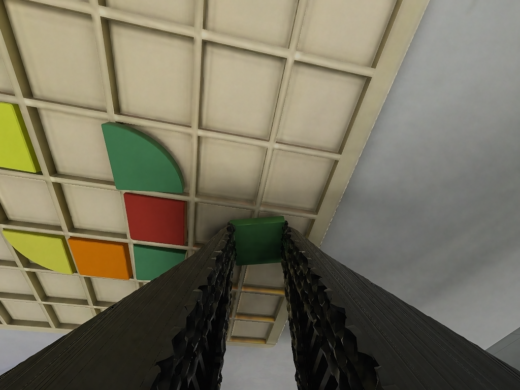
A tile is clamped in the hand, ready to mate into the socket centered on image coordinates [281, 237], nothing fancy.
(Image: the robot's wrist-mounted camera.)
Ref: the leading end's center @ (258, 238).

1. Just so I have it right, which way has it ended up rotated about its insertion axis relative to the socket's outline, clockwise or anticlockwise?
Anticlockwise

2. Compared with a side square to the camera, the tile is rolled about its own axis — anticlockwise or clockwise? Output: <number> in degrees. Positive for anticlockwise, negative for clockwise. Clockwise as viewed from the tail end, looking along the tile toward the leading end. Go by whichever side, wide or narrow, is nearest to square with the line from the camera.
4

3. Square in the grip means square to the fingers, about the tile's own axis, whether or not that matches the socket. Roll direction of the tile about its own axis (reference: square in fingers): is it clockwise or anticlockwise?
anticlockwise

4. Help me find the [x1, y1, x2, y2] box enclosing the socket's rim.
[249, 210, 315, 260]

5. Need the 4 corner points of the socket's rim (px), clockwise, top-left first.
(259, 210), (315, 219), (299, 260), (249, 254)

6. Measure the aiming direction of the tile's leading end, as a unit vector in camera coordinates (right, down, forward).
[-0.02, -0.47, 0.88]

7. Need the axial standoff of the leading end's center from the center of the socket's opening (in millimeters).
0.5 mm

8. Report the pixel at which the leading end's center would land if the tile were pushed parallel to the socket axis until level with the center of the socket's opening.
(258, 238)

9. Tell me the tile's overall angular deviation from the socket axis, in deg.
0 degrees
